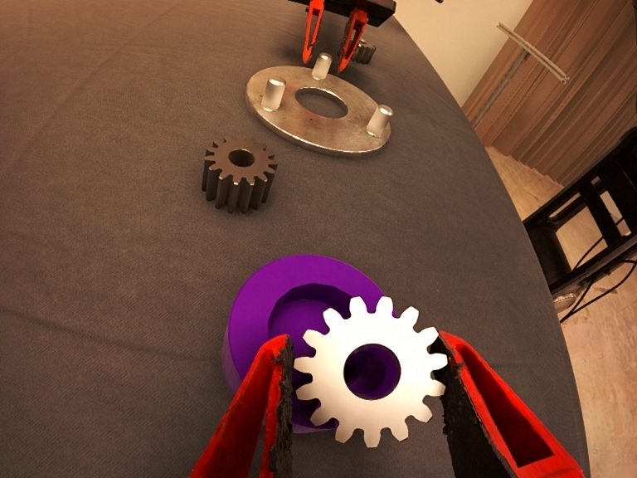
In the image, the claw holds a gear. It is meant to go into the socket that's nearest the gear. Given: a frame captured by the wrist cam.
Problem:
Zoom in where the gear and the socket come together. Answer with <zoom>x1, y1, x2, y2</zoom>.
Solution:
<zoom>190, 138, 530, 478</zoom>
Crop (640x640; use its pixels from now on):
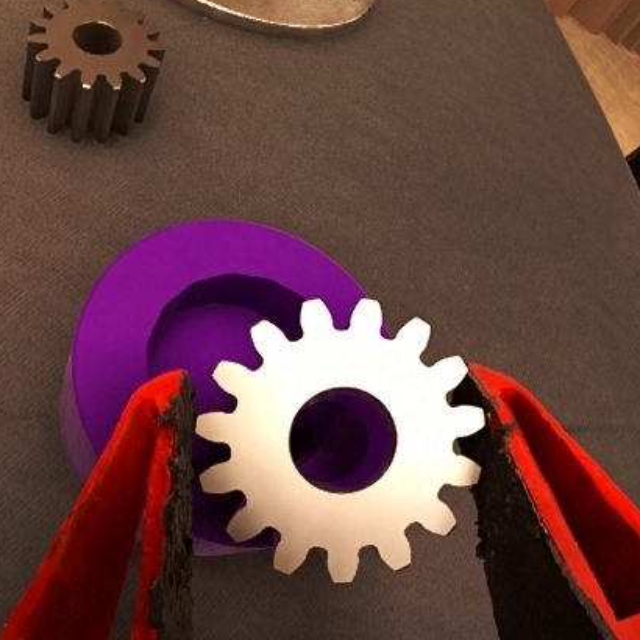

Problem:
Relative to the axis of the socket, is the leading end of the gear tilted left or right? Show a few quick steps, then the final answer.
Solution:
Leading end at [327, 441]
20 mm back along its center line: [339, 440]
If it were straight, that would be at [384, 411]
The difference has a component of 41.3 px left
At about 5.76 px/mm, that's 41.3 / 5.76 = 7.2 mm
Its tail end leans asin(7.2 / 20) = 21° that way, so its leading end points right
Final answer: right

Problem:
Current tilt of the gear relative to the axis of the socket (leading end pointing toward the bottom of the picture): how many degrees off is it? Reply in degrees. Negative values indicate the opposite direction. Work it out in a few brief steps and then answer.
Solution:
Leading end at [327, 441]
20 mm back along its center line: [339, 440]
If it were straight, that would be at [384, 411]
The difference has a component of 27.5 px toward the bottom of the picture
At about 6.27 px/mm, that's 27.5 / 6.27 = 4.4 mm
Its tail end leans asin(4.4 / 20) = 13° that way, so its leading end points toward the top of the picture
Final answer: -13

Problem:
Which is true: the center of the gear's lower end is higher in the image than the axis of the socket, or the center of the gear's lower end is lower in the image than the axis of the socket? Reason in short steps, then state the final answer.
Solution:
Leading end at [327, 441], socket at [252, 368]
Gap along the axis ≈ 10.5 mm
Pushed straight in, it lands at [303, 453]
Its miss has a component of 81.1 px toward the bottom of the picture
Scale that way ≈ 4.8 px/mm
Offset = 81.1 / 4.8 = 16.9 mm
Final answer: lower

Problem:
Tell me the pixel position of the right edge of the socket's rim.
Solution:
[348, 378]

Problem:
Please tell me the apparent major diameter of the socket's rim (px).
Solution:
212

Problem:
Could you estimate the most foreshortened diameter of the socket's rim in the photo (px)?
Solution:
188

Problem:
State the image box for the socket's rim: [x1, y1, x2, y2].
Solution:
[147, 273, 347, 472]

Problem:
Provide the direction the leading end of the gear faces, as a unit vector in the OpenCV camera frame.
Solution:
[0.05, 0.40, 0.91]

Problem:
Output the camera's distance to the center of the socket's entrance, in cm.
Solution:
12.5 cm
